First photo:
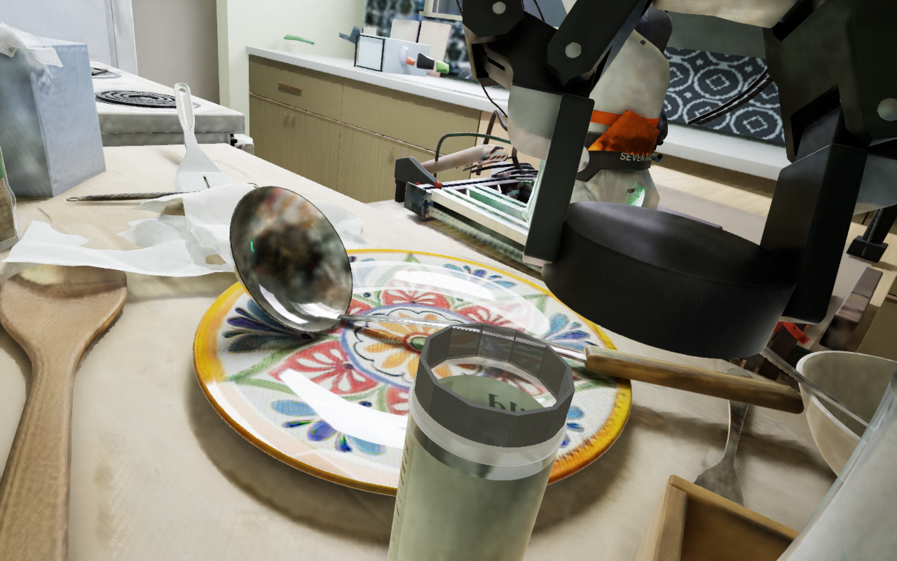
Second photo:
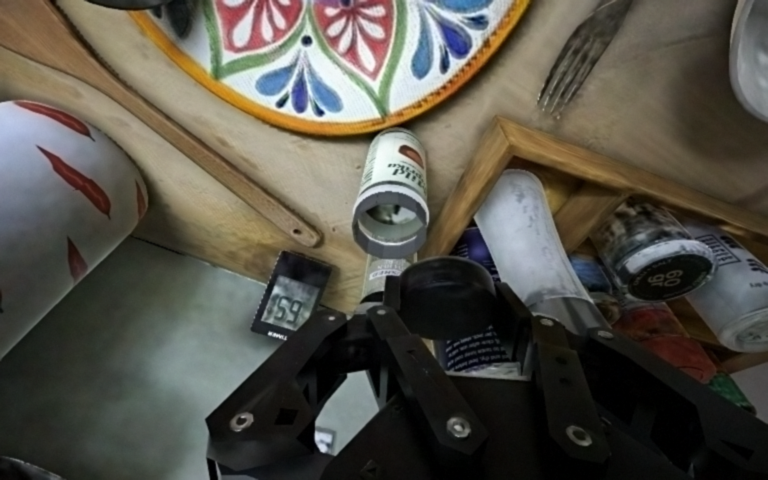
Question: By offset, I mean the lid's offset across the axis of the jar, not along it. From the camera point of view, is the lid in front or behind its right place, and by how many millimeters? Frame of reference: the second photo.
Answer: Behind, 11.2 mm
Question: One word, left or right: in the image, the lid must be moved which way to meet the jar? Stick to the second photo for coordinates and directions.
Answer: left
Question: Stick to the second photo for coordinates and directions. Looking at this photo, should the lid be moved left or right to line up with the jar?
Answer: It should be moved left.
